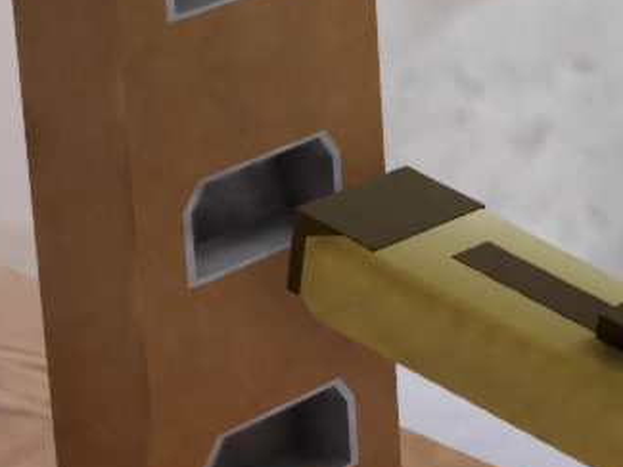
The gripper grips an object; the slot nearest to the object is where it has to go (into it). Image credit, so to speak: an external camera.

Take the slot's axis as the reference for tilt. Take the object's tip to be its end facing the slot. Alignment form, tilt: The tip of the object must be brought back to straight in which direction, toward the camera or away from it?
The tip must be brought back 4° away from the camera.
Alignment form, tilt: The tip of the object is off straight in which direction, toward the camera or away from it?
The tip is off straight by 4° toward the camera.
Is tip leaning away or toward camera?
toward
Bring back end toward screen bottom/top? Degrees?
Toward screen top, 11°
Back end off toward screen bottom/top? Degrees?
Toward screen bottom, 11°
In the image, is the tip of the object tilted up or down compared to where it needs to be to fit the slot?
up
